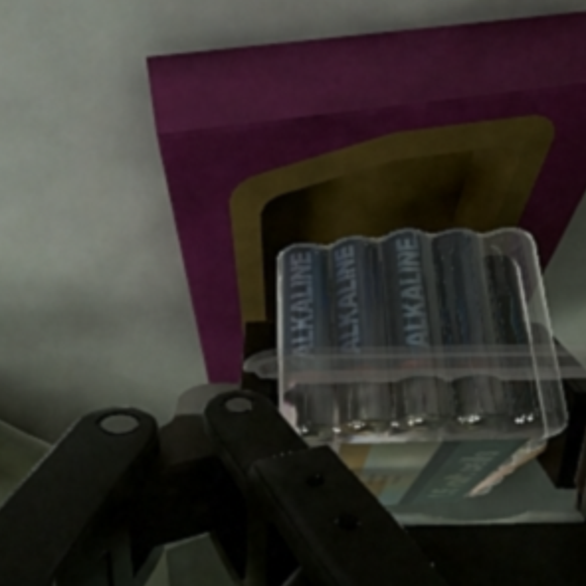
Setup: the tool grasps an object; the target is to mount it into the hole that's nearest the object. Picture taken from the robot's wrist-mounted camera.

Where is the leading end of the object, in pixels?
(389, 299)
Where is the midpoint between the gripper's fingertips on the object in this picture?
(387, 355)
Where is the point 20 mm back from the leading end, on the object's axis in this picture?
(395, 374)
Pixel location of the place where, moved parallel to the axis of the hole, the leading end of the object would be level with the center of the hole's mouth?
(376, 261)
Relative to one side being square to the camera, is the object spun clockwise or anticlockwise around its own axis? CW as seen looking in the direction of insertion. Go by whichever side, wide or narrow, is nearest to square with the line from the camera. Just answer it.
Clockwise
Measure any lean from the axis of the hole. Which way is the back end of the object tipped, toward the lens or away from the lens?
Away from the lens
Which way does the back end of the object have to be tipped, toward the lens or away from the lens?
Toward the lens
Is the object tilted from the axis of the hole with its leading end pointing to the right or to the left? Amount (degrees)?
Right, 12 degrees
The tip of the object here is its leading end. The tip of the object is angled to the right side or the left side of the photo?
It is angled to the right side.
